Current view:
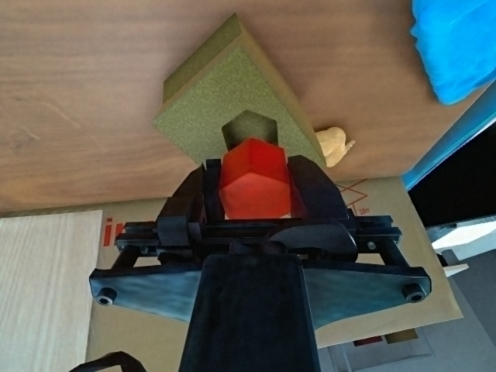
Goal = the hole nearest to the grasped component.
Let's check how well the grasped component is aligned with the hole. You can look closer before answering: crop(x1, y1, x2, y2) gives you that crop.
crop(200, 70, 350, 220)
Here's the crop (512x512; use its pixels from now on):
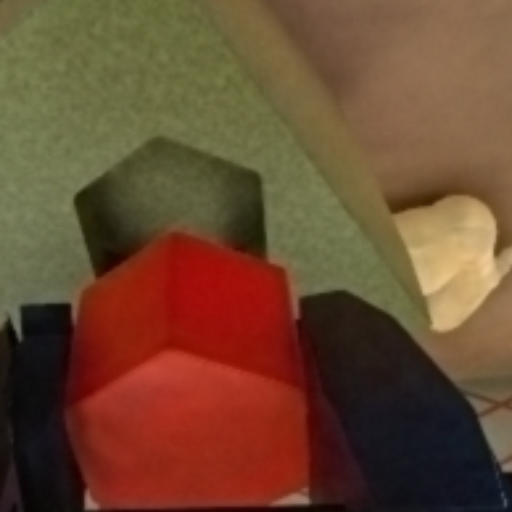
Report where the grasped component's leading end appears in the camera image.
x=189, y=326
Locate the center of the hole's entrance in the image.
x=173, y=232
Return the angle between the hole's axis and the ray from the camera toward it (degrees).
31°
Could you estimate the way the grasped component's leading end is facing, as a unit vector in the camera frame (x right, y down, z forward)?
[0.02, -0.68, 0.74]
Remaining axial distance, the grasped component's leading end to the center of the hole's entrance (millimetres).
24 mm
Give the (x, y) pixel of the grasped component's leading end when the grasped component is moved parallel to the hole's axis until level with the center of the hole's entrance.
x=190, y=241
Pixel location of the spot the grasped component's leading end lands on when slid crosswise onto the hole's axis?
x=170, y=316
